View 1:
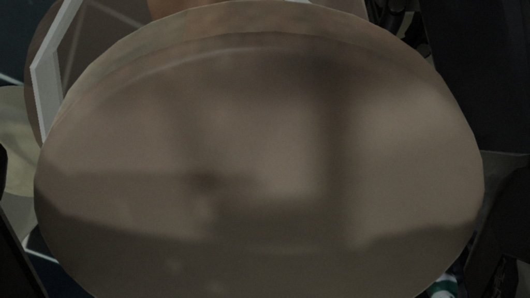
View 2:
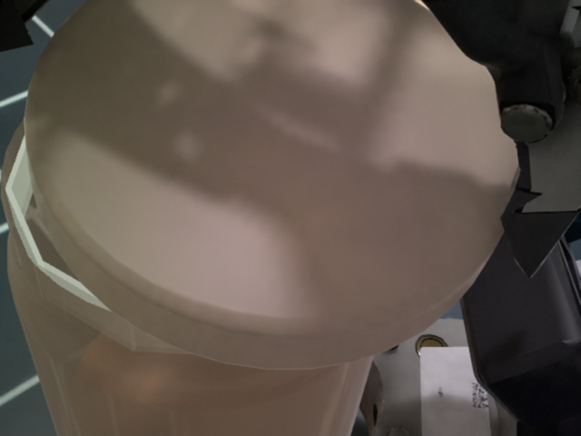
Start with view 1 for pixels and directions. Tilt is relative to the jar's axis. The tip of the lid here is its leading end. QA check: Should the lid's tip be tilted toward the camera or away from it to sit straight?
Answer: The tip should be tilted 4° away from the camera.
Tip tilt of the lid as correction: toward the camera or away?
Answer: As correction, the tip should be tilted 4° away from the camera.
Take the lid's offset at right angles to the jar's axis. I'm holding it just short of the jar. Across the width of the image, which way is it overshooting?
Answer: To the right.
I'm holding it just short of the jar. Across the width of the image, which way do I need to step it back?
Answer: To the left.
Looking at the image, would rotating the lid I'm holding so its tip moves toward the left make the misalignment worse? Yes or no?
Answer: Yes
